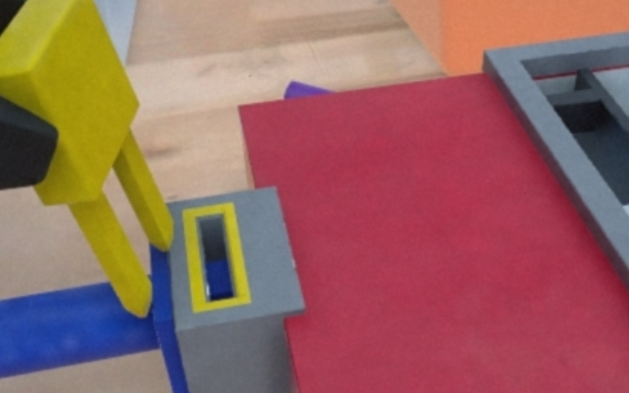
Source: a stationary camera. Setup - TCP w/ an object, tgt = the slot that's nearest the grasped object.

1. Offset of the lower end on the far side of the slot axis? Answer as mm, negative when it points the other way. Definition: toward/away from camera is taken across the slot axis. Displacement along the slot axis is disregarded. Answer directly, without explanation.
-5
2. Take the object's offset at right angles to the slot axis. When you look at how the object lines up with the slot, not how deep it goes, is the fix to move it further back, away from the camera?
Yes
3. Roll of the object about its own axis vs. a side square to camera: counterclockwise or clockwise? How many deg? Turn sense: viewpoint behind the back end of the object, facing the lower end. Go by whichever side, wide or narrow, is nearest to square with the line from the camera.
Clockwise, 32 degrees
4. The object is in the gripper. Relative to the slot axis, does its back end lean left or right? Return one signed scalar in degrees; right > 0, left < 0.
-11
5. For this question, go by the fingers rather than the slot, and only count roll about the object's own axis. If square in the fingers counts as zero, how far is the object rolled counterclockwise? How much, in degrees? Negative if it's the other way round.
-13
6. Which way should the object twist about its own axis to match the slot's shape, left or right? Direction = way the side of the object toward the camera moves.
Right
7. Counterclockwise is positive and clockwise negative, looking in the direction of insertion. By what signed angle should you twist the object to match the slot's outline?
+17°
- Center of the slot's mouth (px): [214, 253]
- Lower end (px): [157, 276]
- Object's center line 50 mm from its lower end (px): [57, 79]
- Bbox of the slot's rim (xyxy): [194, 211, 236, 301]
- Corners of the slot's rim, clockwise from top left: [194, 215], [222, 211], [236, 295], [205, 301]
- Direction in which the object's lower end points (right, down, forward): [0.20, 0.74, 0.64]
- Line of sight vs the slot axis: 48 degrees
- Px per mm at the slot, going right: 4.6
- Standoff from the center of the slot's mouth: 2 mm
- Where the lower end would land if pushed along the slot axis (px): [158, 281]
